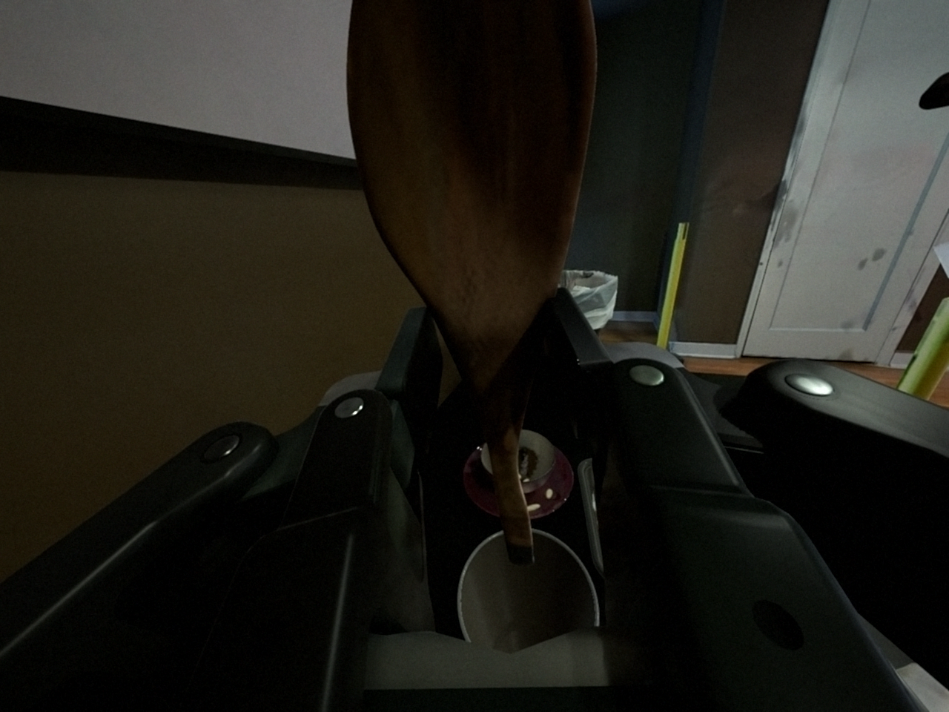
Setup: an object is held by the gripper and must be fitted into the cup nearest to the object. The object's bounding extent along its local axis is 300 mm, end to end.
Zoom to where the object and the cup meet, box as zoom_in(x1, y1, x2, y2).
zoom_in(380, 402, 690, 712)
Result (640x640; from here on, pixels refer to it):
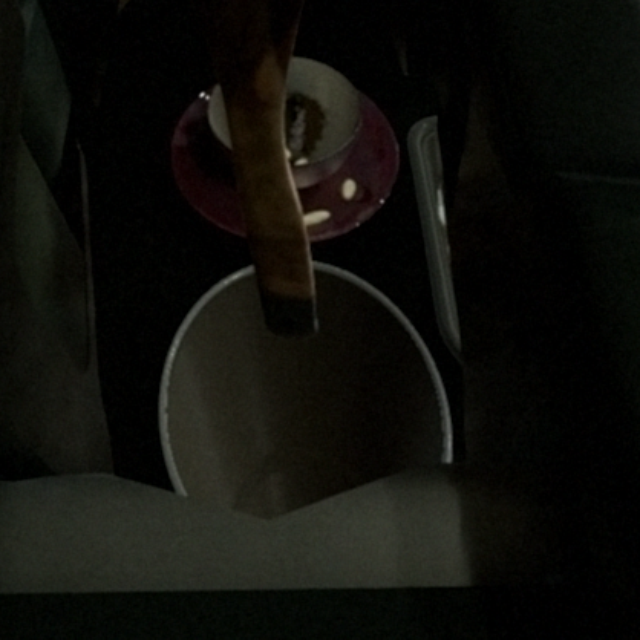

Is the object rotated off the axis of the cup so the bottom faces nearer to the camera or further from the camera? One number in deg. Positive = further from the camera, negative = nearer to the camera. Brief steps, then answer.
If it were straight, the object would be seen about 31° from end-on
It's seen about 15° from end-on
Its top leans 31 - 15 = 16° nearer to the camera, so its bottom points further from the camera
=> 16

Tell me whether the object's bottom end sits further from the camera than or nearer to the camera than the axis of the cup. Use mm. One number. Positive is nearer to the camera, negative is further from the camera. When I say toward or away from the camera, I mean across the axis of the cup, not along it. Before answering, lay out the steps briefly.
Bottom at [295, 331], cup at [298, 391]
Gap along the axis ≈ 0.8 mm
Pushed straight in, it lands at [295, 333]
Its miss has a component of 58.3 px further from the camera
Scale that way ≈ 3.05 px/mm
Offset = 58.3 / 3.05 = 19.1 mm
=> -19.1
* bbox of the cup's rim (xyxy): [165, 263, 443, 582]
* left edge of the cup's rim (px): [165, 390]
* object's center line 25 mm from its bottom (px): [292, 309]
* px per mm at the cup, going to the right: 2.9
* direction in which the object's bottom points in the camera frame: [0.14, 0.76, 0.63]
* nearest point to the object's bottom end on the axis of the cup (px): [298, 390]
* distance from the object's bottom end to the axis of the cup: 19.1 mm
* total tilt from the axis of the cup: 16 degrees
